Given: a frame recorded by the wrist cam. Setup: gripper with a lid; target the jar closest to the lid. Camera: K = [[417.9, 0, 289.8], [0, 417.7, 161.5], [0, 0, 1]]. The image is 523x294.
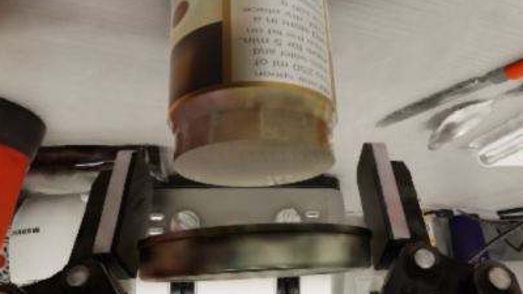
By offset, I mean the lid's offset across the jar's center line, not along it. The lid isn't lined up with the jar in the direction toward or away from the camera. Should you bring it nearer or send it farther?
Farther
